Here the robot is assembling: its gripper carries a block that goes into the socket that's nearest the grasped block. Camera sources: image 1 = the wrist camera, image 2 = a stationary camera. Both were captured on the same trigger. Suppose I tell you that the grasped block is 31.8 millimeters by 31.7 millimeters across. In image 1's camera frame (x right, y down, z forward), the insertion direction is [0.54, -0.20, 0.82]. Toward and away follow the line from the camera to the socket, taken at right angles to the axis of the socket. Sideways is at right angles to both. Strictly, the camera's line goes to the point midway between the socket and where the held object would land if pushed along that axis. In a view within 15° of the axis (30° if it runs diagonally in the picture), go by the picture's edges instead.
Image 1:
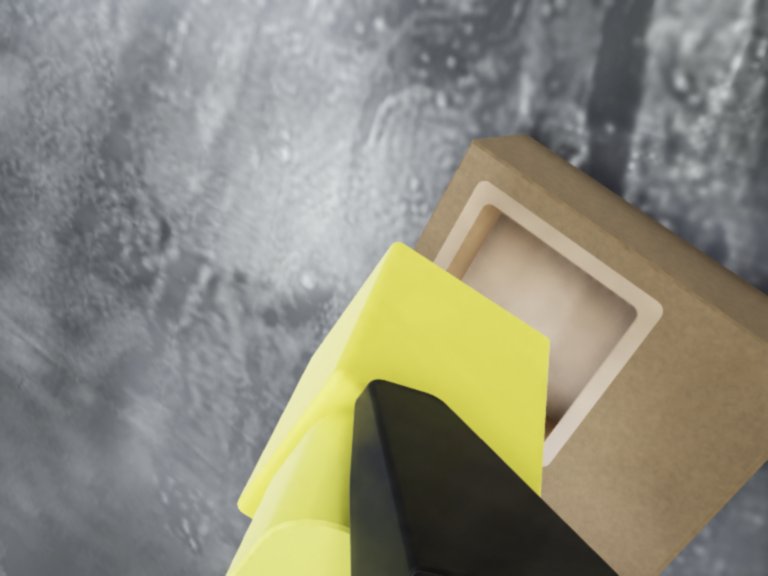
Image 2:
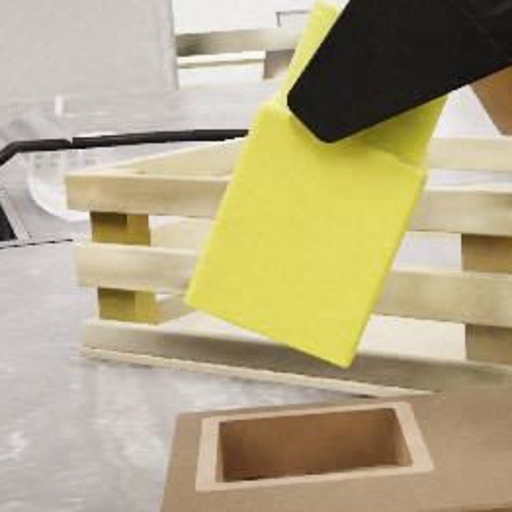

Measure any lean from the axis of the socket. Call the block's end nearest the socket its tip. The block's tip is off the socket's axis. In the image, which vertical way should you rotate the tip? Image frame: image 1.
Down
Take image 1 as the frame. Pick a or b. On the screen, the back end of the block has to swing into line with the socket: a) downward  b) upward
b
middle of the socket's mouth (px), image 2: (311, 442)
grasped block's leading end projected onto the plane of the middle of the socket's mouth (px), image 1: (489, 317)
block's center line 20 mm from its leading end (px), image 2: (314, 217)
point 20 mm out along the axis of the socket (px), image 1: (468, 352)
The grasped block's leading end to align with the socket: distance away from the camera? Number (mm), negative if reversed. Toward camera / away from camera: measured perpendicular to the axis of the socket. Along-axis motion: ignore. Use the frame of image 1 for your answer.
-3.8
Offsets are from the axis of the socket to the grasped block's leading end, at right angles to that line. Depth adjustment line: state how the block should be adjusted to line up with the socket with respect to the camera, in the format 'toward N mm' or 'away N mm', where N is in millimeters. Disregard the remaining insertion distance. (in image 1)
toward 3.8 mm
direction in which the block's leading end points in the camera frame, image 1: [0.21, -0.48, 0.85]
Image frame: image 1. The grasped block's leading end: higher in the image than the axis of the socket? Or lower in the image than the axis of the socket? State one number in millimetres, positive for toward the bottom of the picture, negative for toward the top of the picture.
-3.9
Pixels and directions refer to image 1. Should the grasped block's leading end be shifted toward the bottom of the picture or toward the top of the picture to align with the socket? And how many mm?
3.9 mm down
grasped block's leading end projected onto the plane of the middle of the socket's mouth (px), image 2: (284, 447)
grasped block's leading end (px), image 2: (275, 314)
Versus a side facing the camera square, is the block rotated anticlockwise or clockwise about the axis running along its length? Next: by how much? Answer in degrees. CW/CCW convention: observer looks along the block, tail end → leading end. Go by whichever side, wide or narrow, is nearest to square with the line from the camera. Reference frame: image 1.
19° clockwise
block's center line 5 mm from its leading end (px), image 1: (420, 367)
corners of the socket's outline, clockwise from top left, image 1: (486, 200), (641, 311), (539, 448), (407, 338)
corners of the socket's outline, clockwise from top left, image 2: (219, 421), (394, 407), (414, 466), (214, 483)
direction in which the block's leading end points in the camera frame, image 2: [-0.38, 0.90, 0.19]
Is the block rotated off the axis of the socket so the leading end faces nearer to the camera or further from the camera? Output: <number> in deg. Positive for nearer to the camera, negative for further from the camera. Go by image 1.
-7
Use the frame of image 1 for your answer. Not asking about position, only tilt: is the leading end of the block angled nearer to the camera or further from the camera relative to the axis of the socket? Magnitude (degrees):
7° further
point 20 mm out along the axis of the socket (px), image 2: (304, 342)
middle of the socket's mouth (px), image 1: (513, 326)
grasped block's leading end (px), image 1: (425, 351)
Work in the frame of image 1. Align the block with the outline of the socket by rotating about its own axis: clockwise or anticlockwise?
anticlockwise
